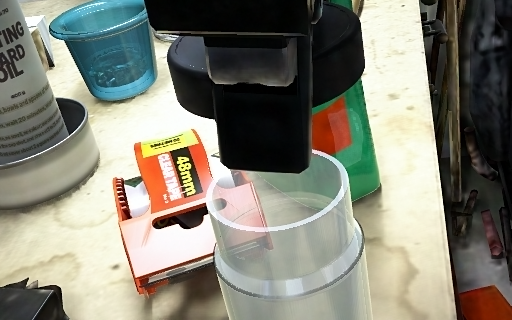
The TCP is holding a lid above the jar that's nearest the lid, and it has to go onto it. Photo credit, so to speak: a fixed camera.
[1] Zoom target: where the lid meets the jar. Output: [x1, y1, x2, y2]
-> [180, 0, 460, 280]
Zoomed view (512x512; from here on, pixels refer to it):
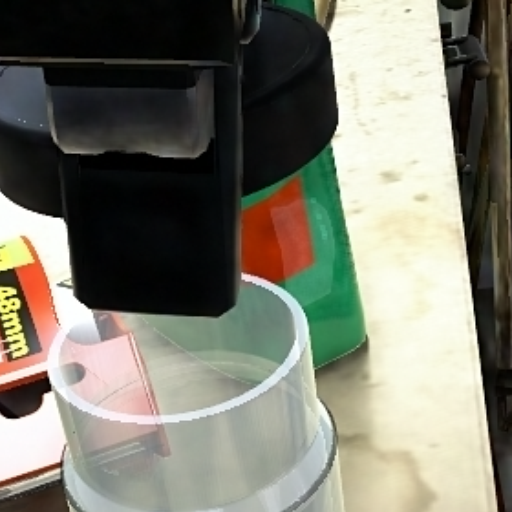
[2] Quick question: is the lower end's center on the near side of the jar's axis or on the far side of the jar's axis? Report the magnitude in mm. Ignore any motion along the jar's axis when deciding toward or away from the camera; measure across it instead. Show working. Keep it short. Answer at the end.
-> Lower end at (163, 138), jar at (175, 339)
Gap along the axis ≈ 30.9 mm
Pushed straight on, it lands at (195, 313)
Its miss has a component of 22.9 px to the far side
Scale that way ≈ 3.5 px/mm
Offset = 22.9 / 3.5 = 6.5 mm
Answer: 6.5 mm to the far side
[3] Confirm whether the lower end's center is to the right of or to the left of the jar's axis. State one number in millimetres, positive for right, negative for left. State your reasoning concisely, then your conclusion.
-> Lower end at (163, 138), jar at (175, 339)
Gap along the axis ≈ 30.9 mm
Pushed straight on, it lands at (195, 313)
Its miss has a component of 23.7 px right
Scale that way ≈ 6.35 px/mm
Offset = 23.7 / 6.35 = 3.7 mm
Answer: 3.7
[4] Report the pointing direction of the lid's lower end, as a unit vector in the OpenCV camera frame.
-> [0.18, 0.84, 0.51]
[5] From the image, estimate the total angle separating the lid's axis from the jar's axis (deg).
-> 1
